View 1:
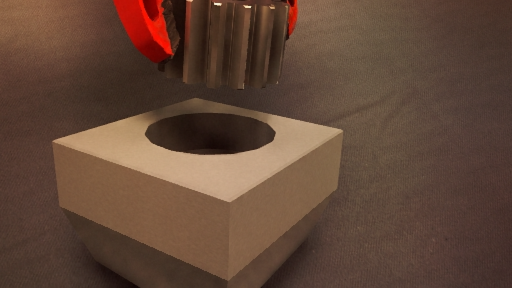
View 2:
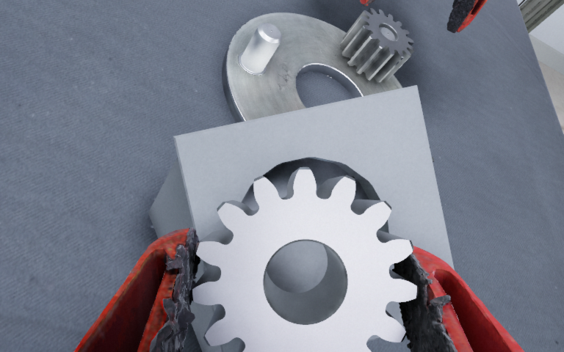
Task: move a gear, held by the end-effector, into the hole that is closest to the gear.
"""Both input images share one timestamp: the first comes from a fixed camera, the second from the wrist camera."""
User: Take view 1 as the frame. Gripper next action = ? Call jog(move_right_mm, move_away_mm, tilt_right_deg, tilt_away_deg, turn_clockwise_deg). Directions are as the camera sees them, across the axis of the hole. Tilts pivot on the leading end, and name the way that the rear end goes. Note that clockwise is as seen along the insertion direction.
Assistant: jog(-2.9, -6.1, -3, 2, 0)
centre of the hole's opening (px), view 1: (211, 131)
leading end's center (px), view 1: (220, 72)
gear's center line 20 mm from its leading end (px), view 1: (224, 13)
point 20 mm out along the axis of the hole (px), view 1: (211, 74)
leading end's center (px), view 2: (296, 261)
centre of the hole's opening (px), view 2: (311, 236)
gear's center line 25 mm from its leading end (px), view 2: (305, 281)
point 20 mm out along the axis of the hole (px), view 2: (322, 250)
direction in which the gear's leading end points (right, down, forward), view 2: [-0.04, 0.04, 1.00]
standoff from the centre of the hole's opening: 19 mm
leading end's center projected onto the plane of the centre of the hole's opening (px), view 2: (290, 246)
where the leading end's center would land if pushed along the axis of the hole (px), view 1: (219, 125)
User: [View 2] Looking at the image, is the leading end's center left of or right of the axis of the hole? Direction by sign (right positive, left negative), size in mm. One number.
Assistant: -6
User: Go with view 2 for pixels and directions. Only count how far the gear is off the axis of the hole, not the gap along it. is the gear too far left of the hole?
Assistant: yes
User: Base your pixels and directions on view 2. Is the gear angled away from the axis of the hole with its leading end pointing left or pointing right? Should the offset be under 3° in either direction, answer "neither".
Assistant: neither
